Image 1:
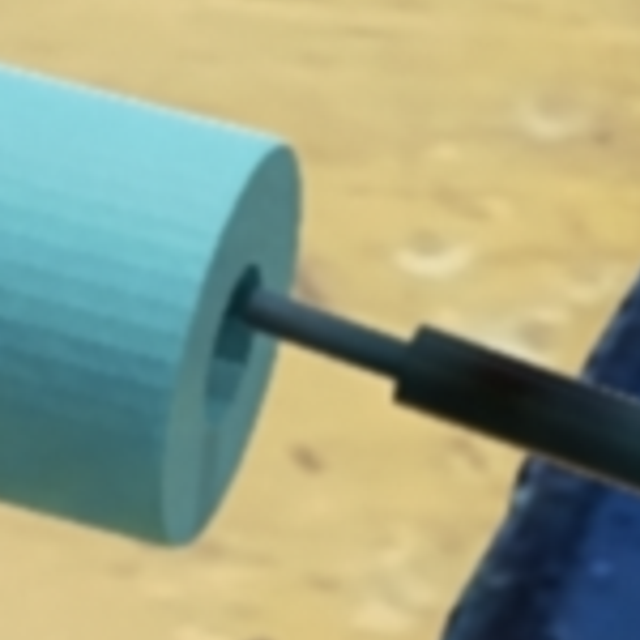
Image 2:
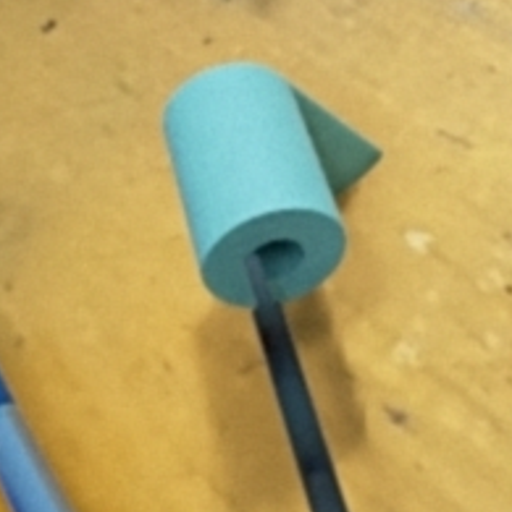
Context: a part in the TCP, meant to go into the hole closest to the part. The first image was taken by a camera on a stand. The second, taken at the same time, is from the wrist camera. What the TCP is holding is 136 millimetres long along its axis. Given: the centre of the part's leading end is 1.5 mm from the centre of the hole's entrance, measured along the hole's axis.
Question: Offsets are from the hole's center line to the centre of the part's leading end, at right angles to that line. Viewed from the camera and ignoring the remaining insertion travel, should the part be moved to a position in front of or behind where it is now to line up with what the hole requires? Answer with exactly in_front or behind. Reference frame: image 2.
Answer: behind
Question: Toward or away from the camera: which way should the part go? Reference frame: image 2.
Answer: Away from the camera
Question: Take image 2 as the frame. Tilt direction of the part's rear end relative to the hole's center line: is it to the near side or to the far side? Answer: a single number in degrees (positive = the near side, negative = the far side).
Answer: -5
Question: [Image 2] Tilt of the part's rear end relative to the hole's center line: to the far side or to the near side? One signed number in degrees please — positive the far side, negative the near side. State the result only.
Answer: 5
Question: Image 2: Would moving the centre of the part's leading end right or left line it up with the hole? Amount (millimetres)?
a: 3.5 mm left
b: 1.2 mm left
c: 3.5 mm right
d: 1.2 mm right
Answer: c
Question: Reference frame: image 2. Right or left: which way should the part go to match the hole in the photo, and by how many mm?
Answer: Right, 3.5 mm
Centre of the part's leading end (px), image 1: (250, 307)
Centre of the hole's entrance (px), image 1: (232, 346)
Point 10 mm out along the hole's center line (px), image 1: (405, 392)
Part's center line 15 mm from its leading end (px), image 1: (508, 397)
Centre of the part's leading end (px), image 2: (250, 258)
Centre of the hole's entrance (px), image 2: (275, 259)
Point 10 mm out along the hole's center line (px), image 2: (291, 311)
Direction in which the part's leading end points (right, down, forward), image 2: [-0.30, -0.66, 0.69]
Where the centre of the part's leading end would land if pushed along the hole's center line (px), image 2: (248, 250)
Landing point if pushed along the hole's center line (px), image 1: (224, 300)
